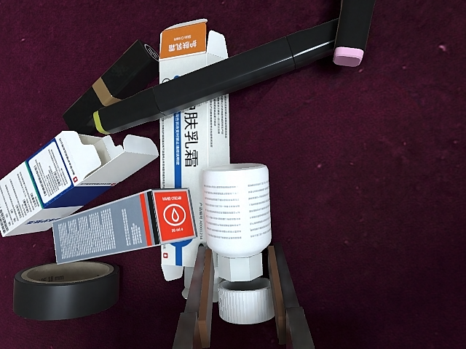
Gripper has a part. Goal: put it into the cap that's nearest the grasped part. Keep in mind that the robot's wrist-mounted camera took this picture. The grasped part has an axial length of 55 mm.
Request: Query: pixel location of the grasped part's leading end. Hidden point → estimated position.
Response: (240, 272)

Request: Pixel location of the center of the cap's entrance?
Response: (246, 283)

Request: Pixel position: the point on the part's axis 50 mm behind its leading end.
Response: (235, 176)

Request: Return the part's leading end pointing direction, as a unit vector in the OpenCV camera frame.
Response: [0.06, 0.99, 0.11]

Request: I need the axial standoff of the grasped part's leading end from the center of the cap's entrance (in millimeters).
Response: 5.4 mm

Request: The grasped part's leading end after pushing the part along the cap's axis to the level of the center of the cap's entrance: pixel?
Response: (241, 282)

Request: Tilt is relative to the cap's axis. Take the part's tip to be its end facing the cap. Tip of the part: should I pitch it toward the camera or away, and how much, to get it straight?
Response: Toward, 9°

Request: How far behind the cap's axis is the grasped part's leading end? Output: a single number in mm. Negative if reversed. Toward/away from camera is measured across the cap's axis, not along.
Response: 2.1
